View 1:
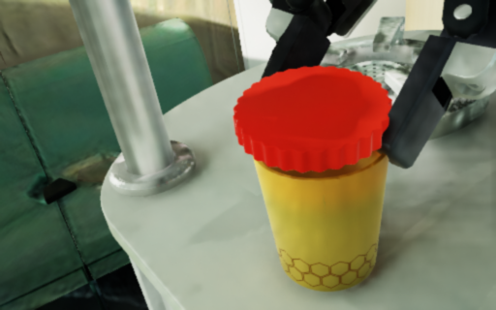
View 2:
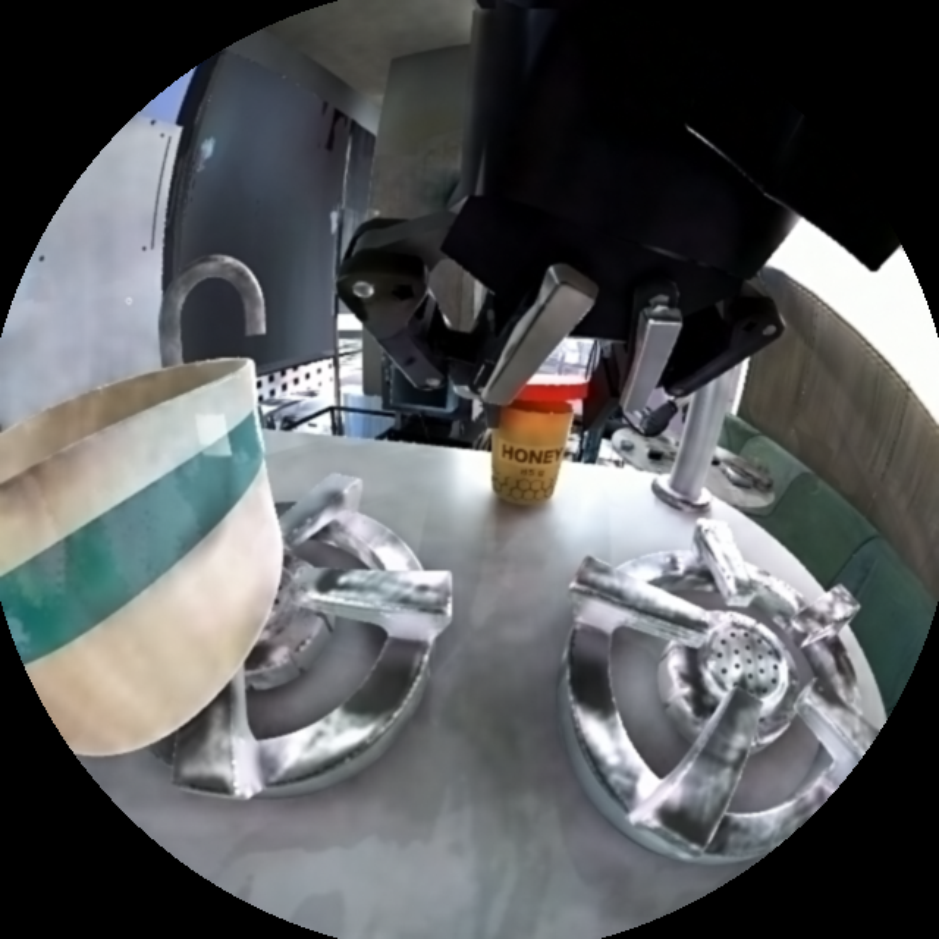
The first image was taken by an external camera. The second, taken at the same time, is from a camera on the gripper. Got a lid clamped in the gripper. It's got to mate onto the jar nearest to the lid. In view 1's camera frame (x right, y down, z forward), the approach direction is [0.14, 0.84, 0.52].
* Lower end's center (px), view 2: [540, 393]
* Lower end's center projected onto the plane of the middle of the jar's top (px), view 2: [539, 402]
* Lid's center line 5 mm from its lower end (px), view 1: [310, 110]

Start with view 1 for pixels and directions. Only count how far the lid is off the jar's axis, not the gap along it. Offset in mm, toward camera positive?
-2.6 mm

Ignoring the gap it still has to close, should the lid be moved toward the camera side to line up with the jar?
Yes
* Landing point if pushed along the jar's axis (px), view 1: [312, 136]
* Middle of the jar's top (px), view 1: [319, 139]
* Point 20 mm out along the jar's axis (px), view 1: [315, 83]

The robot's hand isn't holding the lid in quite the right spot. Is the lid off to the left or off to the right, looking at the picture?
It's off to the left.

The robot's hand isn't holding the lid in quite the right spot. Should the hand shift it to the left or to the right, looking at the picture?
It should shift it to the right.

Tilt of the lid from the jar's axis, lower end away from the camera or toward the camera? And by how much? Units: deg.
Away, 6°
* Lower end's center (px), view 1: [311, 123]
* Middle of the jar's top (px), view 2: [533, 401]
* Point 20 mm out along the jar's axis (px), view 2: [537, 364]
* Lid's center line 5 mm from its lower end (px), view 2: [540, 383]

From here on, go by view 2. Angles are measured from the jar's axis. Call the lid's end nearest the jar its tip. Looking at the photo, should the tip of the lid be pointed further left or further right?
It should be pointed further left.
